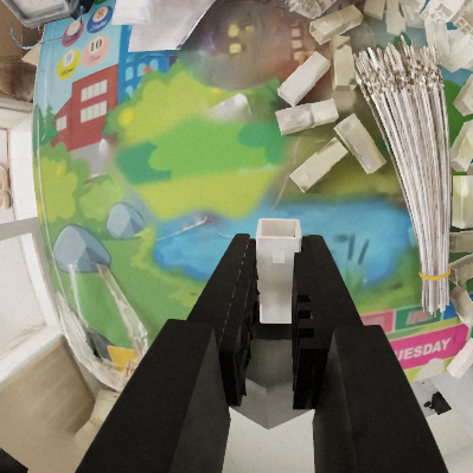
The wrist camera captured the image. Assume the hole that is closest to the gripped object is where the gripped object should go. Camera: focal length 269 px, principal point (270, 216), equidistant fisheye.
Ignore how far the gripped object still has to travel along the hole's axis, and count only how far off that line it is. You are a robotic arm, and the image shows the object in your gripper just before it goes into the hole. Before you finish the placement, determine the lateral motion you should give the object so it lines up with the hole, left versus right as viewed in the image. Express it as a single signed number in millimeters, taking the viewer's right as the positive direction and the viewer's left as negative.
-1.5 mm
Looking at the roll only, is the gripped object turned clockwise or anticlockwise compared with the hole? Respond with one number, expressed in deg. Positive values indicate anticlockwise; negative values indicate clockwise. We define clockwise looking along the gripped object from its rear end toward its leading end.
1
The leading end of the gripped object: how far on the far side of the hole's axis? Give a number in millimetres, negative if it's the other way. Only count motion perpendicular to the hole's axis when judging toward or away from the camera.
-0.3
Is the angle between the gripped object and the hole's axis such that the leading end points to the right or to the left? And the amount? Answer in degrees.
1° left
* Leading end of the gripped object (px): (276, 311)
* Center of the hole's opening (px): (271, 324)
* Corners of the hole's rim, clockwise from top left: (252, 310), (292, 311), (292, 340), (248, 339)
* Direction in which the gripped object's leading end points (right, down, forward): [0.00, 0.91, 0.42]
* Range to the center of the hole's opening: 7.9 cm
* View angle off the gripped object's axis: 45°
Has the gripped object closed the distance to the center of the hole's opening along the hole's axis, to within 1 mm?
No
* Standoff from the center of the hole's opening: 5.4 mm
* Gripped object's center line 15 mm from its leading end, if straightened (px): (277, 266)
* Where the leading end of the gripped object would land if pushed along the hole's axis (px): (276, 325)
